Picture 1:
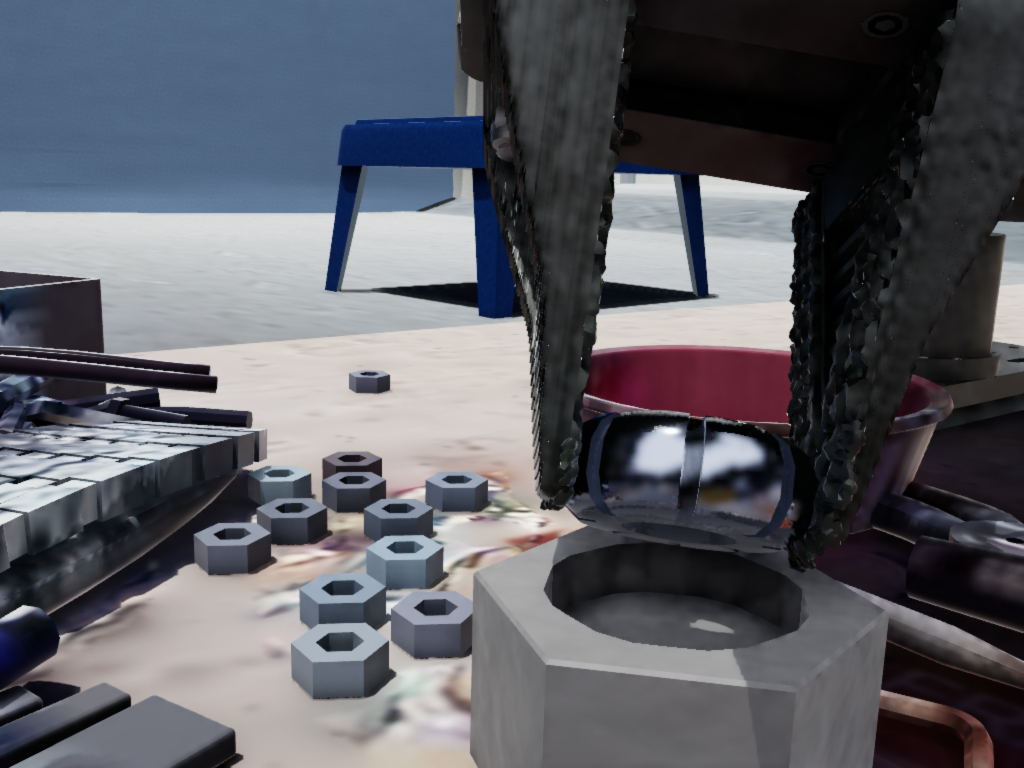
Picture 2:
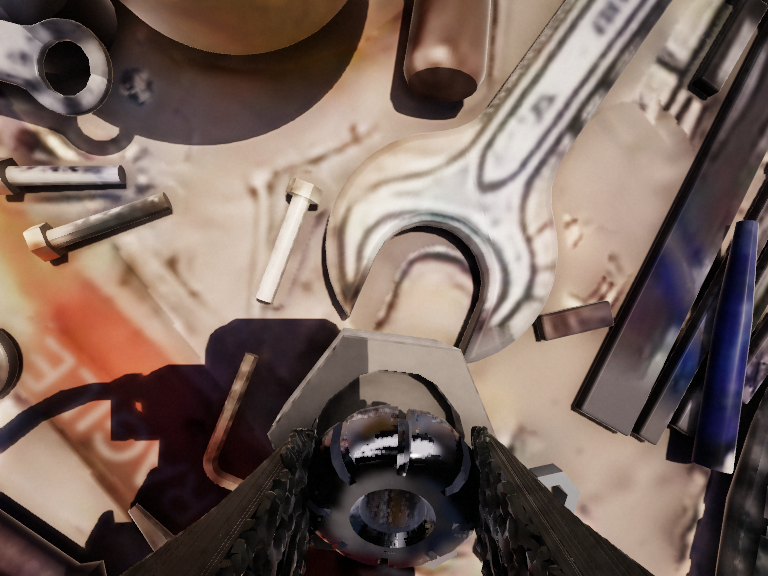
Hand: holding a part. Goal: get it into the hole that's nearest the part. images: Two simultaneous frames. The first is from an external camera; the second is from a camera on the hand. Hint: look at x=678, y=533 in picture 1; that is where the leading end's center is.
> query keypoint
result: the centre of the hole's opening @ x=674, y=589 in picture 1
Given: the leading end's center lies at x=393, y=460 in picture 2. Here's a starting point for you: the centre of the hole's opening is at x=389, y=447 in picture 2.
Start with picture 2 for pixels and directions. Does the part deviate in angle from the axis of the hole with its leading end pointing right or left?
Right

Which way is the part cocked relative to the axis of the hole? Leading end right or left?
Right

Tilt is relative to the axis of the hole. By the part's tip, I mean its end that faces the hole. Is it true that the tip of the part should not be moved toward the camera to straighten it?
Yes
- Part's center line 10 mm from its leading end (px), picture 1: x=686, y=471
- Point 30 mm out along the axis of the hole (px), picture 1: x=685, y=403
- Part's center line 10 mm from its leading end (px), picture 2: x=392, y=496
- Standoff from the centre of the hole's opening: 9 mm
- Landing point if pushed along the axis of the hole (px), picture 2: x=389, y=447
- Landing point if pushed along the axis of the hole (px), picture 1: x=674, y=589

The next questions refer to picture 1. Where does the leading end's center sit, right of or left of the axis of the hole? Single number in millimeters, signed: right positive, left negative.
0
